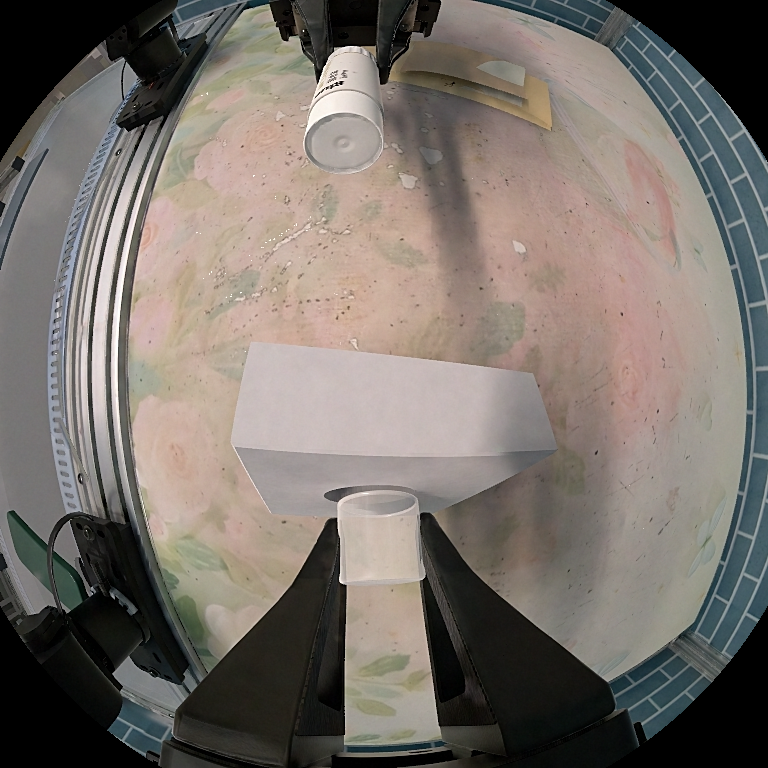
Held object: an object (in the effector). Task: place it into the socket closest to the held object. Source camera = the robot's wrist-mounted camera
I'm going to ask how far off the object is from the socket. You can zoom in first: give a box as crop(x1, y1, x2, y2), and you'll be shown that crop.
crop(260, 430, 460, 630)
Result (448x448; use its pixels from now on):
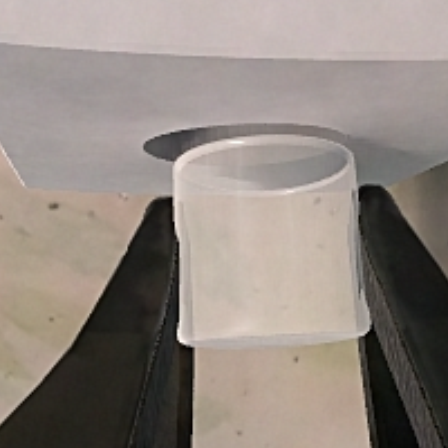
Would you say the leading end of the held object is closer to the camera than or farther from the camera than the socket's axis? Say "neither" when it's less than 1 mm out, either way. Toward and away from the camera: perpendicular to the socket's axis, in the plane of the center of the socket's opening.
Farther
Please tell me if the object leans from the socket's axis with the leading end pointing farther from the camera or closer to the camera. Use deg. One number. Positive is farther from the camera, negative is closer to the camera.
9
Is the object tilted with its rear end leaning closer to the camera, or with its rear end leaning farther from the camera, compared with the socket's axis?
Closer
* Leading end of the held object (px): (264, 166)
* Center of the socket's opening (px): (244, 147)
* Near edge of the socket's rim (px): (242, 124)
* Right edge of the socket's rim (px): (346, 141)
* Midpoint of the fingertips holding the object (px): (266, 219)
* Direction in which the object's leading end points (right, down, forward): [-0.06, -0.75, 0.66]
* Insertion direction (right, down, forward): [-0.06, -0.84, 0.54]
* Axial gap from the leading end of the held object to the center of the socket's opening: 2.4 mm
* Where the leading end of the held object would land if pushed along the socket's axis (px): (263, 150)
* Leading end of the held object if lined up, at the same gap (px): (245, 164)
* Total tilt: 9 degrees
